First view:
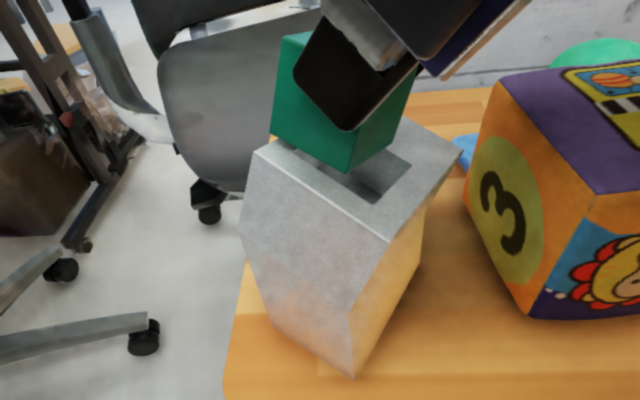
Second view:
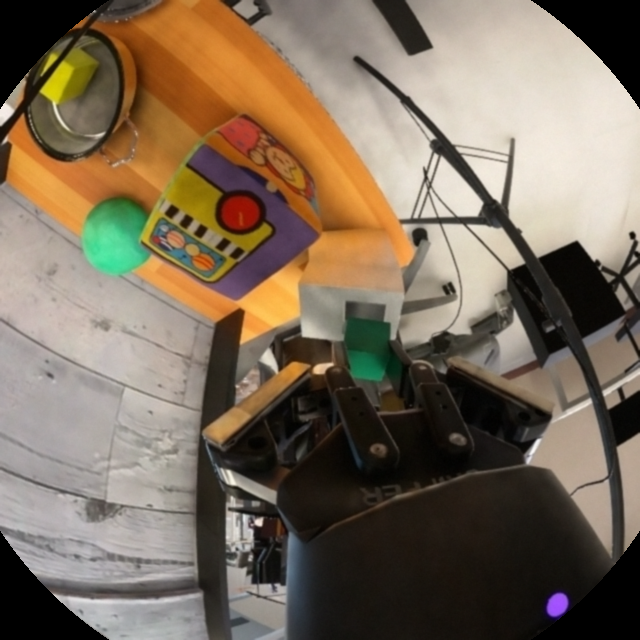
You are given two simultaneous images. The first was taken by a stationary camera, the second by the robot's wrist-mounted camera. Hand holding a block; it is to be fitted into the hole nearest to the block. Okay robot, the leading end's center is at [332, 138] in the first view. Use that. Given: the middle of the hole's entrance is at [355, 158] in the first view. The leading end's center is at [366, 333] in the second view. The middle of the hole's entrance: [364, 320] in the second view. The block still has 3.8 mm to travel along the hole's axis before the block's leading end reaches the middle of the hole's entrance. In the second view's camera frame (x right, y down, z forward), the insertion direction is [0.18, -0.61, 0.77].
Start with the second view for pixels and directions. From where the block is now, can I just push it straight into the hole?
Not yet. Tilt the block's rear end 7 degrees toward the viewer, pivoting on its leading end. Roll it 3 degrees anticlockwise, as seen from its rear end. Move the block 0.0023 m to the left and 0.0088 m toward the viewer. Then slide it straight in.
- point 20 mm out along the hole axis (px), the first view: [377, 105]
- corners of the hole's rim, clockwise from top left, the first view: [290, 152], [341, 122], [412, 165], [372, 205]
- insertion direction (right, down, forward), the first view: [-0.27, 0.72, 0.64]
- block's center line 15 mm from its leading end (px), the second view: [365, 349]
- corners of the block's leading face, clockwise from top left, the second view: [348, 315], [391, 322], [383, 349], [344, 343]
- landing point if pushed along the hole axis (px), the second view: [366, 330]
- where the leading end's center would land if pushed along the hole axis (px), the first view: [329, 148]
